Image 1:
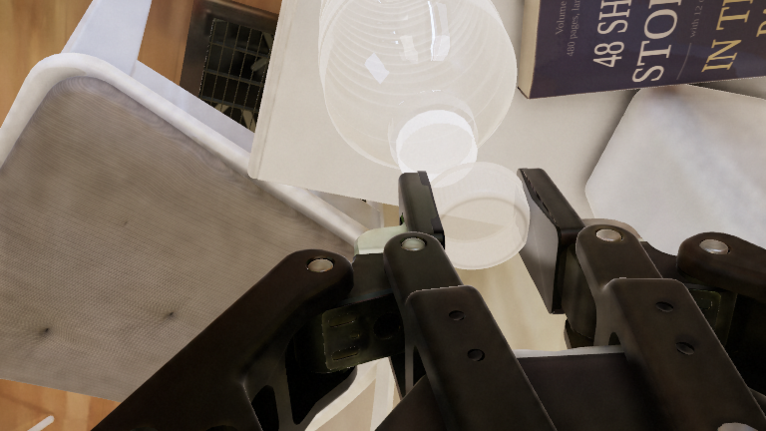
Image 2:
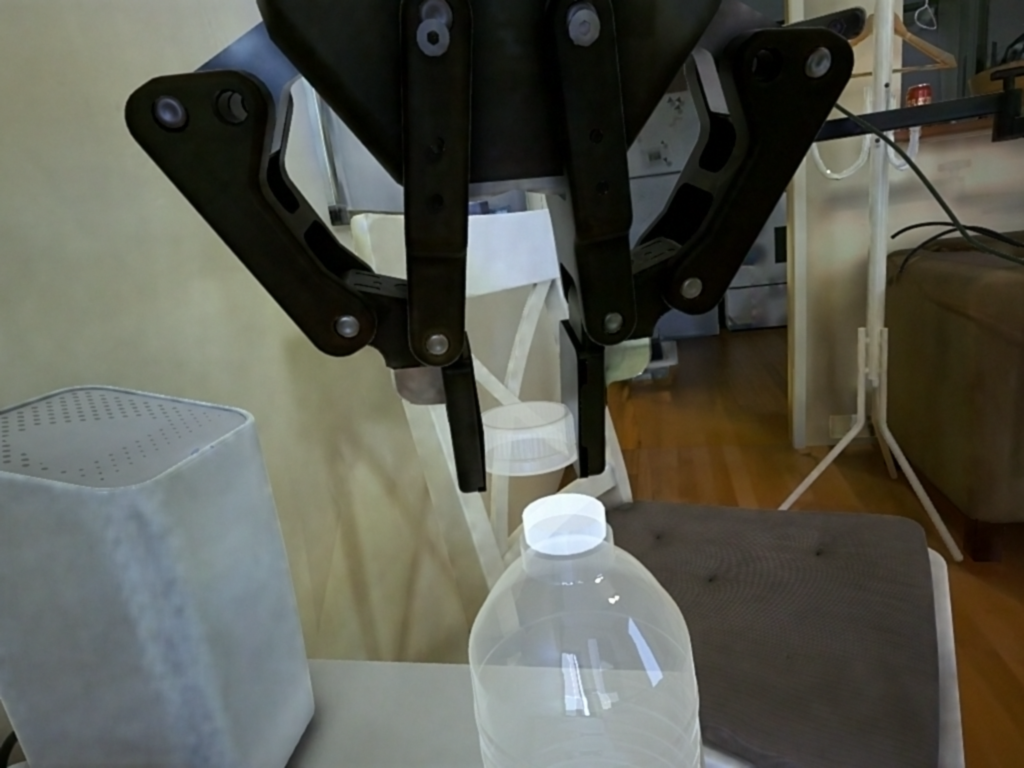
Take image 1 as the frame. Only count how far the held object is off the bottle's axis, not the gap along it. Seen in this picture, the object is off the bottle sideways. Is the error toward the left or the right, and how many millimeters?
Toward the right, 5.5 mm
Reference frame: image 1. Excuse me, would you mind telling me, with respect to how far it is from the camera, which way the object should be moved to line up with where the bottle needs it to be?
Nearer the camera
